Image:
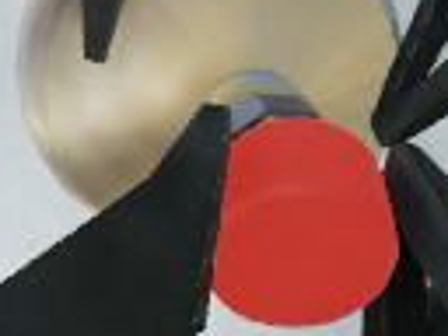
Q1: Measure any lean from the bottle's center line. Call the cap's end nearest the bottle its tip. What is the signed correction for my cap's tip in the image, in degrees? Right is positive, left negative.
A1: -11°
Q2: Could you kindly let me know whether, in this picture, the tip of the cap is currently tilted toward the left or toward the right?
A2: The tip is tilted toward the right.
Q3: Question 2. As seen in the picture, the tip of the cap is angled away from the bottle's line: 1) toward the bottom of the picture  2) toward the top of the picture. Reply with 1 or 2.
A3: 2
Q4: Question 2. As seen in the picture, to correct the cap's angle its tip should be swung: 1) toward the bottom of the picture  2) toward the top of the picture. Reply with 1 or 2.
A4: 1
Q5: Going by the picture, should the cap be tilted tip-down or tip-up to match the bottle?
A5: tip-down
